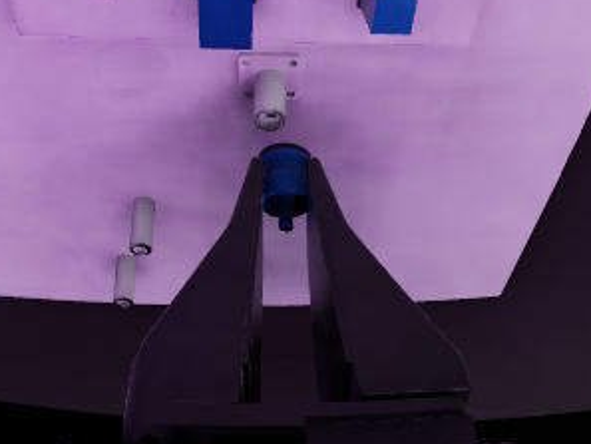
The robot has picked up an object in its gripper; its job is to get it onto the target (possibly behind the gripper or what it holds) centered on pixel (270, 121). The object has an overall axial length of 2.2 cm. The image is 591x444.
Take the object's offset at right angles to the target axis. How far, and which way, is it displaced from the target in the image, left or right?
4 mm right
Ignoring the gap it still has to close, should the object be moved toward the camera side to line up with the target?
Yes
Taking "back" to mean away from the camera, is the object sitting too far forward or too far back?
too far back
